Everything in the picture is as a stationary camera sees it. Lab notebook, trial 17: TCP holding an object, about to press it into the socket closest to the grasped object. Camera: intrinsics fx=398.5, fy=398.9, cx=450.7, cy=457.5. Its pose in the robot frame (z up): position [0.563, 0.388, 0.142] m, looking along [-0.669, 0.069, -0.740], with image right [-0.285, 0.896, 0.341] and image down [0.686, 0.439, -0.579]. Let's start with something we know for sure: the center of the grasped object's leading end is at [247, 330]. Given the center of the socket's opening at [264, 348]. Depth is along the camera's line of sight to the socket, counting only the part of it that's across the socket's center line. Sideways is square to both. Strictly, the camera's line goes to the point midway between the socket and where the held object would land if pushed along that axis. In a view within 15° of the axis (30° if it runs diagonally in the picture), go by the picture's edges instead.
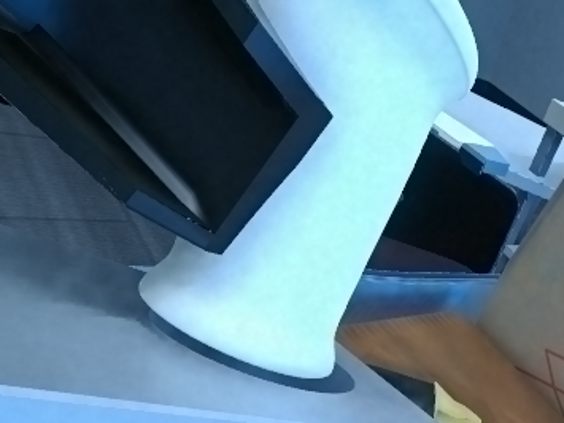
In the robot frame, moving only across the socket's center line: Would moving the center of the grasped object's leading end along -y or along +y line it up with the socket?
+y

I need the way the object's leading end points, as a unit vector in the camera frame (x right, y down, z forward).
[-0.52, 0.79, 0.32]

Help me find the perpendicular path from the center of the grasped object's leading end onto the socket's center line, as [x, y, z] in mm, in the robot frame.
[-2.6, 2.2, -1.5]

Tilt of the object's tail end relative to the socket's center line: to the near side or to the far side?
near side

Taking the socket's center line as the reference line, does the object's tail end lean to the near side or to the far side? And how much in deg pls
near side, 3°

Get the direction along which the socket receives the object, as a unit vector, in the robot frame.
[0.49, 0.00, -0.87]

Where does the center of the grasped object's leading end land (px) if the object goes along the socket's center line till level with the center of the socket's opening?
[243, 343]

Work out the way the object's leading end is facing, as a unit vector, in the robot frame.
[0.48, -0.09, -0.87]

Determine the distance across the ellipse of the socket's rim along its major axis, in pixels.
219 px

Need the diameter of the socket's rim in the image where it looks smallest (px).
50 px

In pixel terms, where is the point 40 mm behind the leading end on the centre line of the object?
[350, 69]

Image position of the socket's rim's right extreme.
[354, 381]

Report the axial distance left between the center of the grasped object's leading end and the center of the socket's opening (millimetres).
2.4 mm

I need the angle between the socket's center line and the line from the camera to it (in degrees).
75°

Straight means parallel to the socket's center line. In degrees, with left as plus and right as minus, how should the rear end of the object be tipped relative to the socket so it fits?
+4°

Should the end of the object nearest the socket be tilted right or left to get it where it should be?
right

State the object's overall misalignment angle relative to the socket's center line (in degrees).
5°

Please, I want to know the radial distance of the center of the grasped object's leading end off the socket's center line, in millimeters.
3.7 mm
